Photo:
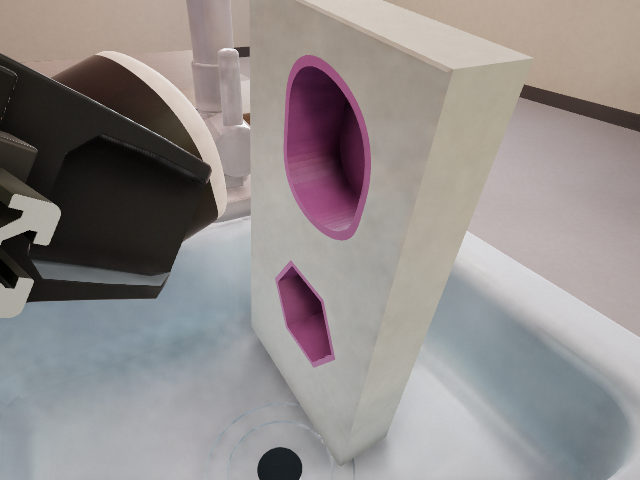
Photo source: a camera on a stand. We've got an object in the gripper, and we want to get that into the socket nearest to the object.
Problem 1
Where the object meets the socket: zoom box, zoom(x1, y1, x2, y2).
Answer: zoom(90, 0, 450, 360)
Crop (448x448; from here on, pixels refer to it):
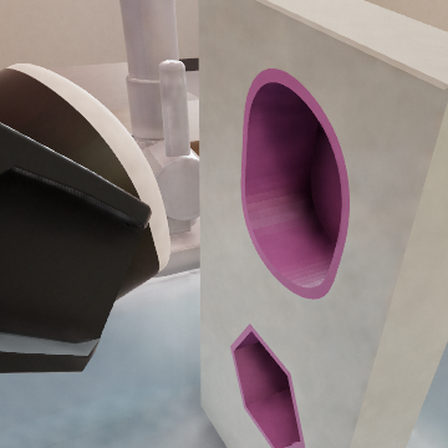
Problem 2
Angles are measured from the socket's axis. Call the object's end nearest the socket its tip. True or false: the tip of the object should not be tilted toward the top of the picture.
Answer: True
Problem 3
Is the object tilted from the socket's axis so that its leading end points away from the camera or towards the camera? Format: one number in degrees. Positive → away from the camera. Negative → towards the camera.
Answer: 11
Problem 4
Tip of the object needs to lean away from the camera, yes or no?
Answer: No
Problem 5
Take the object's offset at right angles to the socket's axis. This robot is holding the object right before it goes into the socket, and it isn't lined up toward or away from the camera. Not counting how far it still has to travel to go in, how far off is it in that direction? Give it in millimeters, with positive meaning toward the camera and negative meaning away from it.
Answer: +4 mm
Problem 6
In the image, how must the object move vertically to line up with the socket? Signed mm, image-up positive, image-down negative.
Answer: -11 mm
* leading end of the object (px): [110, 165]
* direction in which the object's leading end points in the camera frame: [0.61, -0.62, 0.49]
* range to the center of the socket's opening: 12.4 cm
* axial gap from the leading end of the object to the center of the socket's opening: 37 mm
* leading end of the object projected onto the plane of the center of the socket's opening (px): [284, 136]
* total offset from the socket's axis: 12 mm
